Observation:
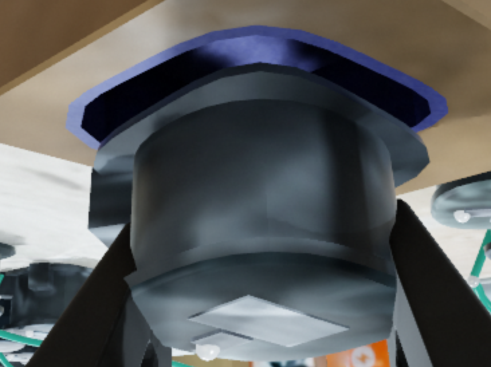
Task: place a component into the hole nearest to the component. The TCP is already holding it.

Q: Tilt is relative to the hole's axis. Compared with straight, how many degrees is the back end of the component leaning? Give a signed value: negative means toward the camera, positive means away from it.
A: -9°
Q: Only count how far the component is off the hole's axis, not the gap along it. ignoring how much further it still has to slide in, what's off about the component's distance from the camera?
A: it's too far
